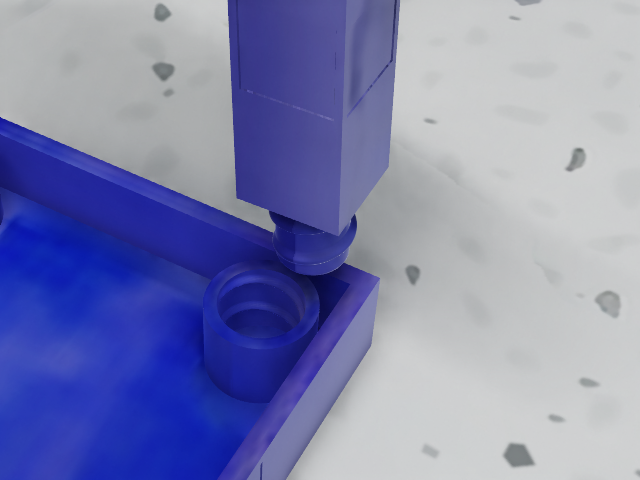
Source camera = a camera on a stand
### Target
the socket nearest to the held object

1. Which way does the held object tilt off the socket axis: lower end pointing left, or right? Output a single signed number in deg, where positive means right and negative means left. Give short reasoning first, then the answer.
Lower end at (312, 249)
50 mm back along its center line: (314, 109)
If it were straight, that would be at (322, 114)
The difference has a component of 7.8 px left
At about 4.01 px/mm, that's 7.8 / 4.01 = 1.9 mm
Its back end leans asin(1.9 / 50) = 2° that way, so its lower end points right
Answer: 2
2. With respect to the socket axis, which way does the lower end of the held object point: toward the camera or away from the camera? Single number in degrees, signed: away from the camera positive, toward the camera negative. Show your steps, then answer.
Lower end at (312, 249)
50 mm back along its center line: (314, 109)
If it were straight, that would be at (322, 114)
The difference has a component of 4.6 px away from the camera
At about 2.66 px/mm, that's 4.6 / 2.66 = 1.7 mm
Its back end leans asin(1.7 / 50) = 2° that way, so its lower end points toward the camera
Answer: -2
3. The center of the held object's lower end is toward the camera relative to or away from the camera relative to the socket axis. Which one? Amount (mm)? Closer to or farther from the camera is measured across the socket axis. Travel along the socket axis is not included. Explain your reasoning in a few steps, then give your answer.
Lower end at (312, 249), socket at (261, 303)
Gap along the axis ≈ 11.8 mm
Pushed straight in, it lands at (310, 277)
Its miss has a component of 27.9 px away from the camera
Scale that way ≈ 2.7 px/mm
Offset = 27.9 / 2.7 = 10.3 mm
Answer: 10.3 mm away
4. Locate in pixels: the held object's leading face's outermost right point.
(349, 250)
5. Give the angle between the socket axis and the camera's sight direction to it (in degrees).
40
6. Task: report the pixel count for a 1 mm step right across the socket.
3.6
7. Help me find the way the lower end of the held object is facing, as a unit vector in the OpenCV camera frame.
[-0.01, 0.70, 0.71]
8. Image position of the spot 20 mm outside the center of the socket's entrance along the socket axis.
(262, 255)
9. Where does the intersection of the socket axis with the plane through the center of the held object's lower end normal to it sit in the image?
(262, 275)
